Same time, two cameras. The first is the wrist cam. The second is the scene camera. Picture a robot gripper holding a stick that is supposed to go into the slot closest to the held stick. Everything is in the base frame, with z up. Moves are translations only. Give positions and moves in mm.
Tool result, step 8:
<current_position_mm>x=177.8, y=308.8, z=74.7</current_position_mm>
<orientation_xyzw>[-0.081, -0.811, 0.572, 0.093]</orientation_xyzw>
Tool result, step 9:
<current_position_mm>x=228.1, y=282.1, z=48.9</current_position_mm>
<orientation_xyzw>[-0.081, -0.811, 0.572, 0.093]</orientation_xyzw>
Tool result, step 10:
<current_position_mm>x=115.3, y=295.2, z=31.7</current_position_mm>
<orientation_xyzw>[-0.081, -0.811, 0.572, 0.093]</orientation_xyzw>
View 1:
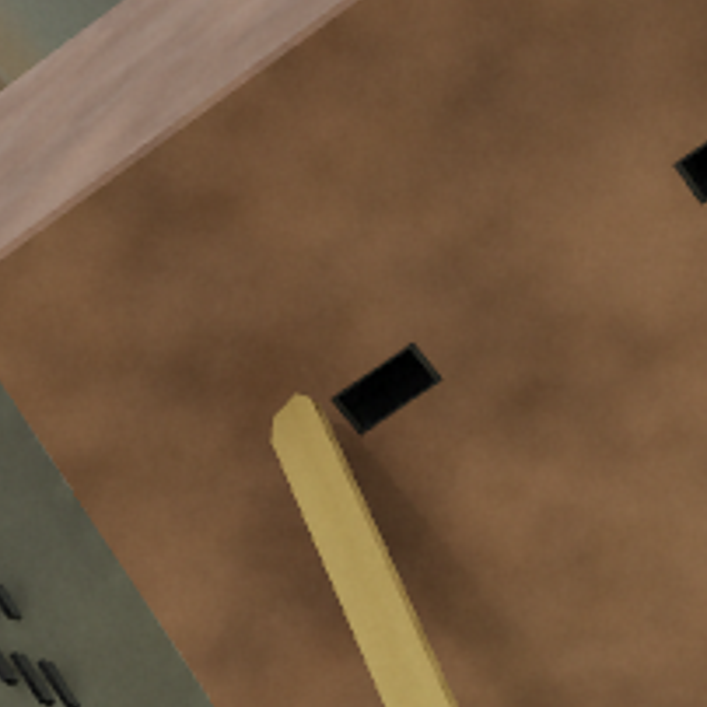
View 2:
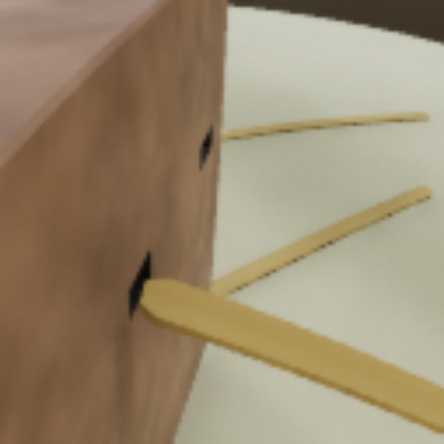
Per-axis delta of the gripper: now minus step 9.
x=-112.8, y=13.1, z=-17.2
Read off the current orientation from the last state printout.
[-0.081, -0.811, 0.572, 0.093]
